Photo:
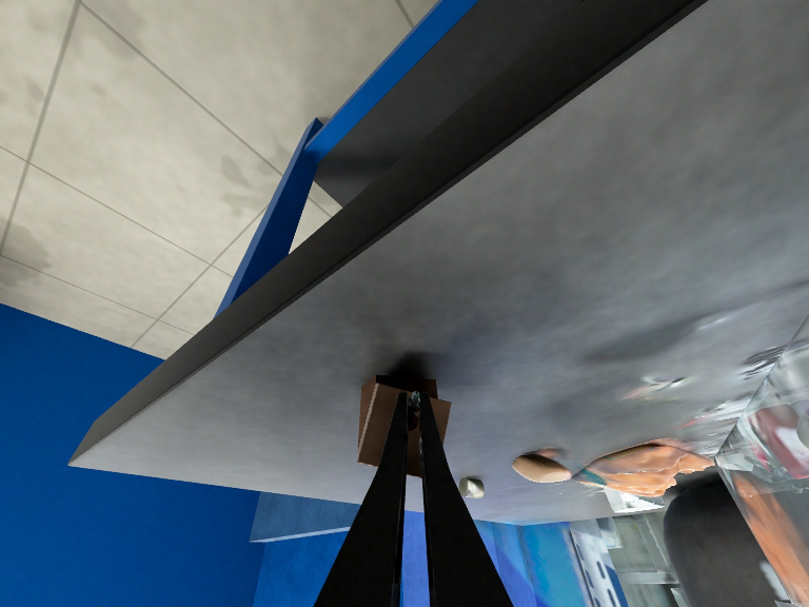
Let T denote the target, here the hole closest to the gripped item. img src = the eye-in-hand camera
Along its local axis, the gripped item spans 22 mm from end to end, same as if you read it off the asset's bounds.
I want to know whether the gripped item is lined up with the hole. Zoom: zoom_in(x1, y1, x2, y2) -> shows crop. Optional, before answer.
zoom_in(360, 350, 470, 460)
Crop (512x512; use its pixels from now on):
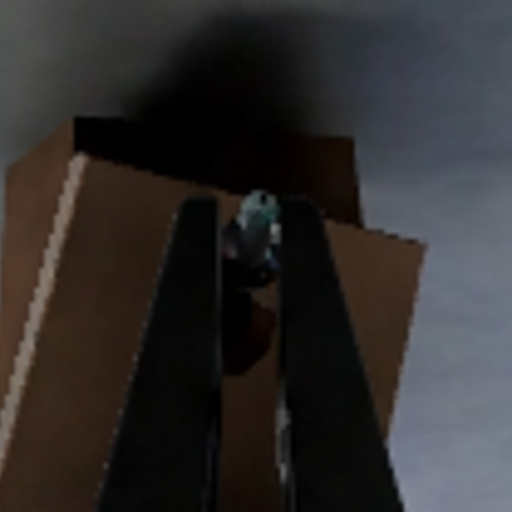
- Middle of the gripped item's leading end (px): (249, 256)
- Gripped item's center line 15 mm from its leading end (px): (256, 226)
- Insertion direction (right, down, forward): [-0.14, 0.26, 0.96]
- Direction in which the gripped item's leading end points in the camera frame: [-0.02, 0.47, 0.88]
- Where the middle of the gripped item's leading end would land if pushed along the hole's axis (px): (237, 251)
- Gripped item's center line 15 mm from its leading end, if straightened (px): (279, 267)
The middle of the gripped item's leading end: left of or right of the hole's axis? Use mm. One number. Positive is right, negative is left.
2
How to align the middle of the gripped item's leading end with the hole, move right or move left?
Left
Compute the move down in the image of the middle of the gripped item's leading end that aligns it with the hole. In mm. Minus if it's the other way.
6
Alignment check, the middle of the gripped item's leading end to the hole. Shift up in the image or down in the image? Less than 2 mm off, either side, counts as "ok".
Down
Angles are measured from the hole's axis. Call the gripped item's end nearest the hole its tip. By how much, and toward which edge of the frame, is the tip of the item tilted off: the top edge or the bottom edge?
13° toward the bottom edge
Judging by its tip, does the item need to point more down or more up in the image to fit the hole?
up
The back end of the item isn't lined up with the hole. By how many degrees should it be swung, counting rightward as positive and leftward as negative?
+7°
